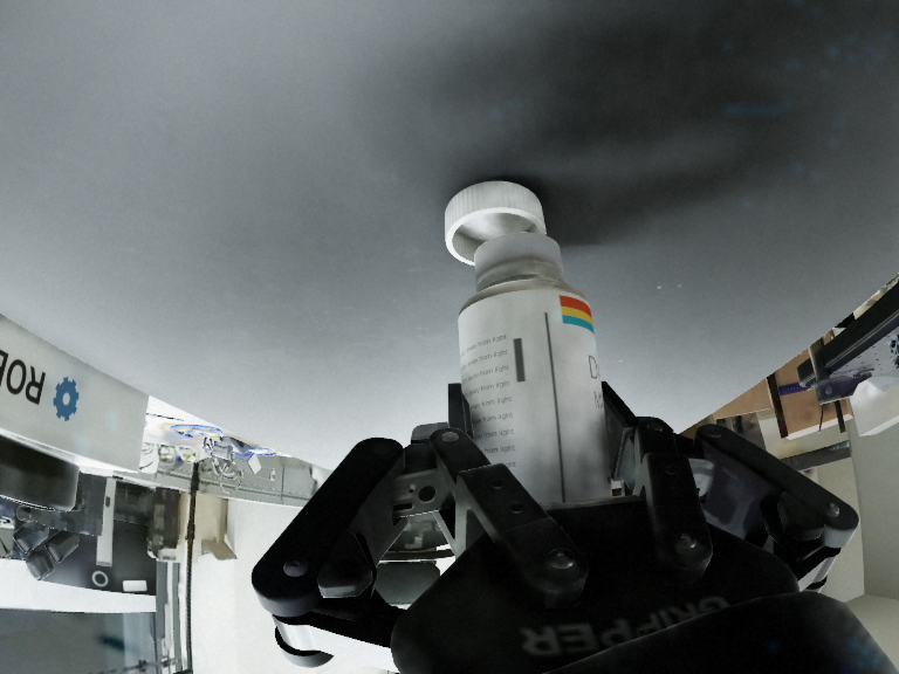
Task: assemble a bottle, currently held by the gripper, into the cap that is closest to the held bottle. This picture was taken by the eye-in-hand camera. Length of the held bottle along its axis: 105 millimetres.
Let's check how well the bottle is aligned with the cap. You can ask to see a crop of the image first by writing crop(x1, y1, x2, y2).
crop(240, 140, 680, 580)
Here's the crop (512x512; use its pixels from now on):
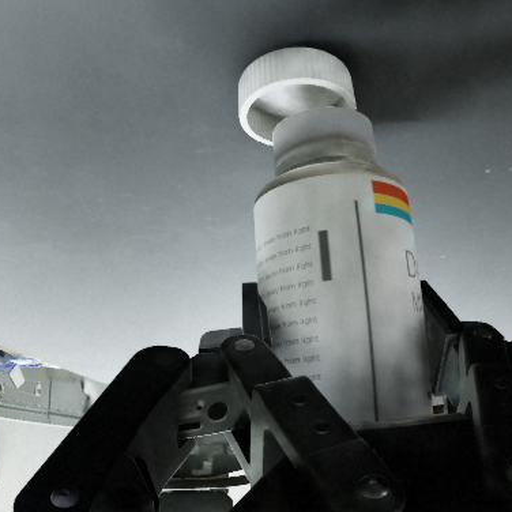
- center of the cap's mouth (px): (298, 116)
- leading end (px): (322, 133)
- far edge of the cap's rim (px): (302, 144)
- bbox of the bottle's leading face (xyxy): [272, 107, 372, 156]
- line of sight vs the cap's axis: 54 deg
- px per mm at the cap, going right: 3.0
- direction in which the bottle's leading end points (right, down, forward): [-0.04, -0.94, 0.33]
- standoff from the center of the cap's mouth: 3.2 mm
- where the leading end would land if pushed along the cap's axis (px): (321, 126)
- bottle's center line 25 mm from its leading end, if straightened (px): (330, 197)
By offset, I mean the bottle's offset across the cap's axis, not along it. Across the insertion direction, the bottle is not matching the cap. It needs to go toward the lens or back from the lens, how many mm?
Toward the lens, 7.1 mm.
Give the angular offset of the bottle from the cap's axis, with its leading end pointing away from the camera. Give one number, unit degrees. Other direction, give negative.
-5
